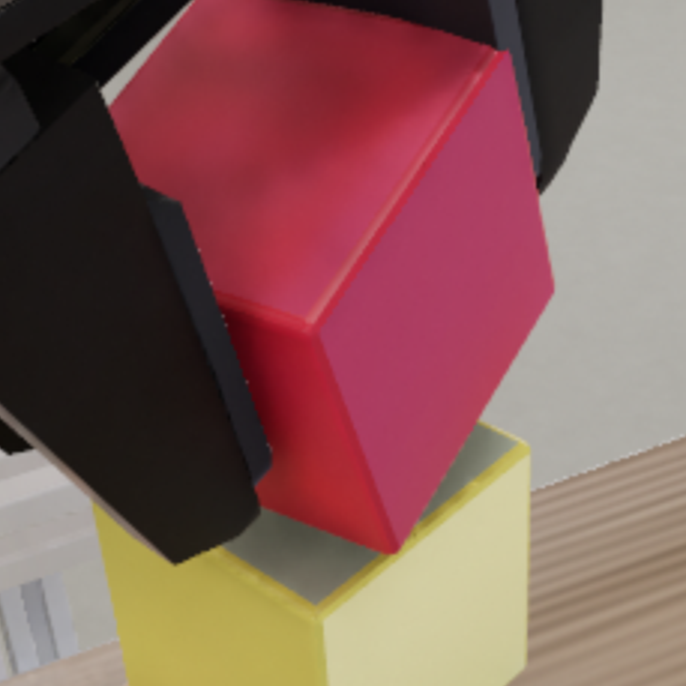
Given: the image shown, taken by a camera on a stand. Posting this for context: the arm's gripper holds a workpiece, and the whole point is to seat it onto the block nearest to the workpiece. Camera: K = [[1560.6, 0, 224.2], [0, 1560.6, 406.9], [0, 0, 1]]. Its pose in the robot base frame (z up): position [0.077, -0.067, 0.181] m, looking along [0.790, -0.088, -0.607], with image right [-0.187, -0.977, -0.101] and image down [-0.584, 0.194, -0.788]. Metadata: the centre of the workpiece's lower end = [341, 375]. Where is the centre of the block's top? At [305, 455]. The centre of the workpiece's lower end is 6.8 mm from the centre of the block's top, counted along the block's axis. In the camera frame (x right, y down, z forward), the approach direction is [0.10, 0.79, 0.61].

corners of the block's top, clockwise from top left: [78, 470], [298, 325], [537, 440], [314, 620]
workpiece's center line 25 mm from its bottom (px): [268, 181]
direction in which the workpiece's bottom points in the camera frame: [0.28, 0.59, 0.76]
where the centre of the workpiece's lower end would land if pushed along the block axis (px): [345, 435]
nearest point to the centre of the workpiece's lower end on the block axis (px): [300, 396]
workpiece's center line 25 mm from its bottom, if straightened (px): [323, 126]
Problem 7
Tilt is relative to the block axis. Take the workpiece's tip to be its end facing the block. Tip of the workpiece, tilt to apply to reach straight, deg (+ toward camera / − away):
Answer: 14°
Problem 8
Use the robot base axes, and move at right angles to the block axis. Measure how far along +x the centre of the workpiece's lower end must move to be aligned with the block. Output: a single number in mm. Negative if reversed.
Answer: -2
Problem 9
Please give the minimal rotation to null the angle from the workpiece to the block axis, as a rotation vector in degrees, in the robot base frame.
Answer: [13, 12, 0]
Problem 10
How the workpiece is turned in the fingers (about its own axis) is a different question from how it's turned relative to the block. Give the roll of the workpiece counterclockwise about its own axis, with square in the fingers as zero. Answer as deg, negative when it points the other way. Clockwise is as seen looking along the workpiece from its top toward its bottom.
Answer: 9
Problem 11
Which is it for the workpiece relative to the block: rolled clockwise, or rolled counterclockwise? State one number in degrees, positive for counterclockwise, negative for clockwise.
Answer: 10
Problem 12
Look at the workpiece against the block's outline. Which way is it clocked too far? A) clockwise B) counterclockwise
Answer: B
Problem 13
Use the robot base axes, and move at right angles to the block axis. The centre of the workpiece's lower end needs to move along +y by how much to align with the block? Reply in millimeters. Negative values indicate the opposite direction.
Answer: 4
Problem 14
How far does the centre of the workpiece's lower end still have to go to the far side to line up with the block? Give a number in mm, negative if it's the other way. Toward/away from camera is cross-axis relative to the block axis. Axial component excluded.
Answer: -3
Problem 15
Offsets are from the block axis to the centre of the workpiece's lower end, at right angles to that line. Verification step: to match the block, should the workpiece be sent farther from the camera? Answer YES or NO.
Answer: NO
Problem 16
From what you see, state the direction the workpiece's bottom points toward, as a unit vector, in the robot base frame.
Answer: [0.20, -0.23, -0.95]
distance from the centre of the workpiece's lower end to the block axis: 5 mm
